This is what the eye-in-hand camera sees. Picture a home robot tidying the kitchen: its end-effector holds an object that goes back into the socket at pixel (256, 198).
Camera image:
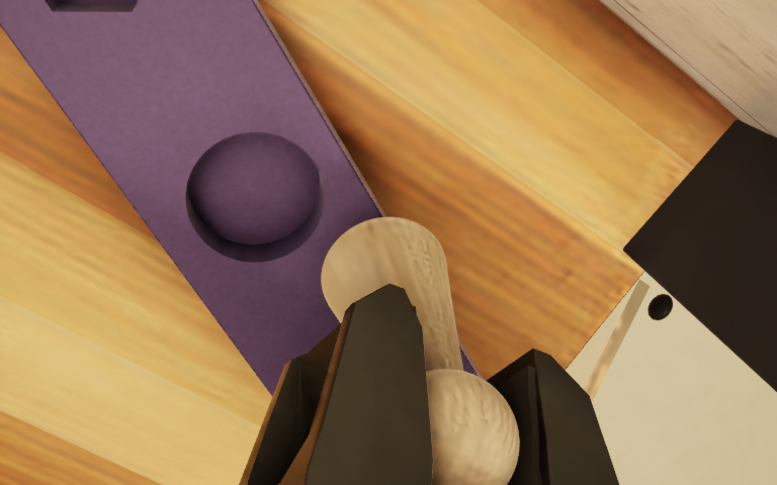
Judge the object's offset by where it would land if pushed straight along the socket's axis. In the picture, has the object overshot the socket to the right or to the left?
It has overshot to the right.
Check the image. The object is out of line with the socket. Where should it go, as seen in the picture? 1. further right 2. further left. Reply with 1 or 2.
2
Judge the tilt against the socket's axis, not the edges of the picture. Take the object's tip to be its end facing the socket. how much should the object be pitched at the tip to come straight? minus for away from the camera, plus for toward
-4.4°
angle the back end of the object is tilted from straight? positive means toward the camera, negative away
-4.4°
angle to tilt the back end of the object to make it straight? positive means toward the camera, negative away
+4.4°
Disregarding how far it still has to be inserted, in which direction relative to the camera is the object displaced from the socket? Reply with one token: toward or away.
away
